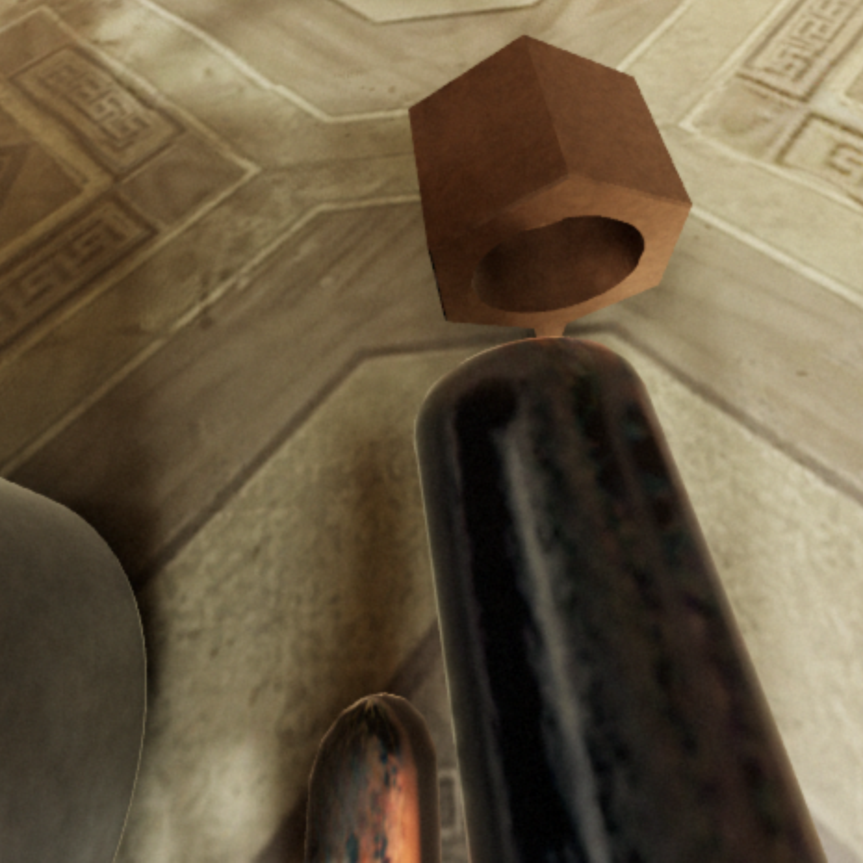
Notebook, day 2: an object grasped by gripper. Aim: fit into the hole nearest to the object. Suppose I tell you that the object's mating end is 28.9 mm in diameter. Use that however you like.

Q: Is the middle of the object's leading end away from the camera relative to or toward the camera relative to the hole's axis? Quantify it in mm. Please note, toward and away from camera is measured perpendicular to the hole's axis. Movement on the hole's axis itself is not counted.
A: 18.3 mm toward
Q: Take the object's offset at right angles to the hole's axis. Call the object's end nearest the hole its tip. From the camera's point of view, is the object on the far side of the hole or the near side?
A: The near side
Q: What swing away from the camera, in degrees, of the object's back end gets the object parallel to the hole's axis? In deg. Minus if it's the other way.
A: +2
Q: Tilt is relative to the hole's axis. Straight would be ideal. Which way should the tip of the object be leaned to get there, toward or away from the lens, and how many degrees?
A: Toward the lens, 2°
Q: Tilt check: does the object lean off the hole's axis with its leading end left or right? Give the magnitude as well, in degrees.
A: 1 deg left
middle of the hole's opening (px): (558, 270)
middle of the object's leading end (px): (519, 371)
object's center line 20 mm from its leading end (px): (558, 538)
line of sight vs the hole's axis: 60 deg
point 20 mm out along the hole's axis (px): (588, 375)
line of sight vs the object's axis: 67 deg
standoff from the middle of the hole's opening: 23.6 mm
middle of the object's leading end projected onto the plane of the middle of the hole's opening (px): (488, 224)
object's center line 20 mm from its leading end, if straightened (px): (555, 540)
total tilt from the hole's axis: 2 deg
